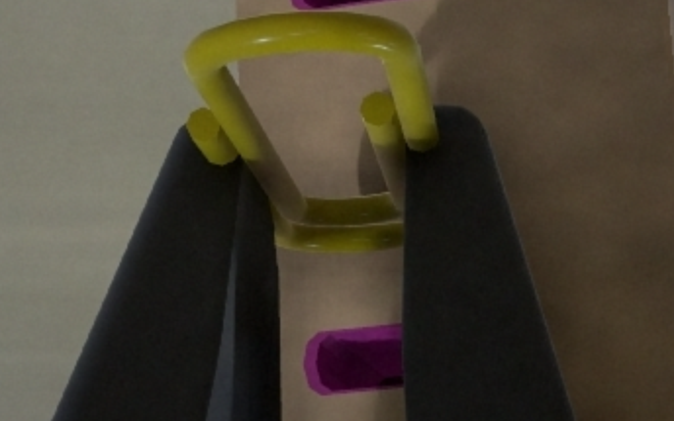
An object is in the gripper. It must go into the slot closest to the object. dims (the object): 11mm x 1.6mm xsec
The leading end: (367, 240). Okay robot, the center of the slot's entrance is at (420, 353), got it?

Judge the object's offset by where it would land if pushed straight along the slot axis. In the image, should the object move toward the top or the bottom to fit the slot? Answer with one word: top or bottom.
bottom

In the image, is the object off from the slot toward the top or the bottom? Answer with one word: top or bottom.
top
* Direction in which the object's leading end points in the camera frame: [0.13, 0.22, 0.97]
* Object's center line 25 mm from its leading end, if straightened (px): (237, 114)

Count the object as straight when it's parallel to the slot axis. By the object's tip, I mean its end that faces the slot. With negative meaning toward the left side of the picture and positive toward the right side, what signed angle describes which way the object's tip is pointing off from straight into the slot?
-10.4°

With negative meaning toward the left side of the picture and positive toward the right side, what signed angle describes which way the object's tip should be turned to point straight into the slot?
+10.4°
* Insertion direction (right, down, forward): [0.30, 0.30, 0.90]

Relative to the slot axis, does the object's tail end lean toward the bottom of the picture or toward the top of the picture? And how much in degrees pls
5.9° down

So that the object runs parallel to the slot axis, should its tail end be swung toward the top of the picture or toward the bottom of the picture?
Up
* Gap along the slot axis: 1.9 mm
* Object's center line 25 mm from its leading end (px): (329, 159)
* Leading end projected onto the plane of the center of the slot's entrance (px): (375, 247)

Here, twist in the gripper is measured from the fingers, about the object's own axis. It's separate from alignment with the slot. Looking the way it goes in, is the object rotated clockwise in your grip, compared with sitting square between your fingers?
No
